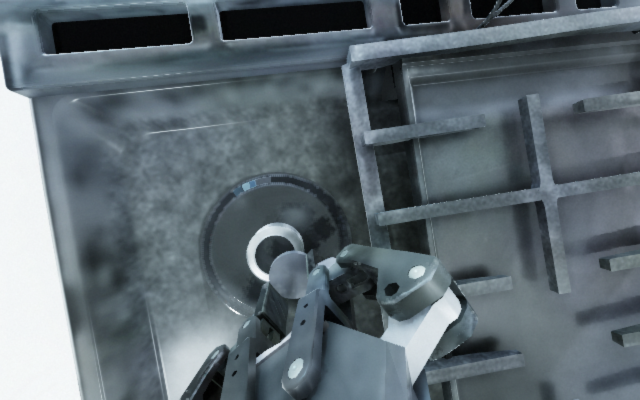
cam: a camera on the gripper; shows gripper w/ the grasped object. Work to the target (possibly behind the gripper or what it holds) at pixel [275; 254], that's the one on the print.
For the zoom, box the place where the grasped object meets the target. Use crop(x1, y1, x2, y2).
crop(230, 200, 350, 320)
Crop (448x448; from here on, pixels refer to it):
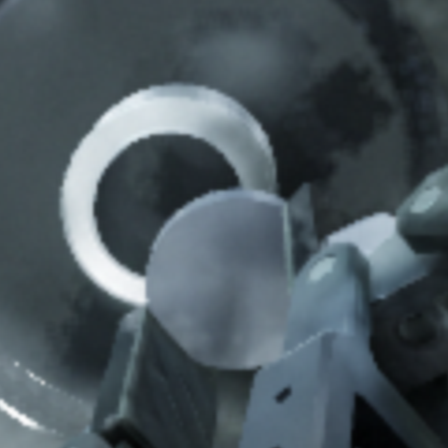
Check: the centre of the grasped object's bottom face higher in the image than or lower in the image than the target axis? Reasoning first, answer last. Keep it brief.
Leading end at (238, 272), target at (169, 205)
Gap along the axis ≈ 11.8 mm
Pushed straight on, it lands at (238, 256)
Its miss has a component of 53.2 px down in the image
Scale that way ≈ 4.86 px/mm
Offset = 53.2 / 4.86 = 10.9 mm
Final answer: lower
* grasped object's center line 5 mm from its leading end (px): (238, 284)
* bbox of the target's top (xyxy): [89, 127, 247, 285]
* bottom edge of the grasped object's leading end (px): (238, 355)
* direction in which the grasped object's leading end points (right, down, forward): [-0.10, -0.15, 0.98]
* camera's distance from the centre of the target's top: 19.3 cm
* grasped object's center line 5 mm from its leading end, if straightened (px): (238, 279)
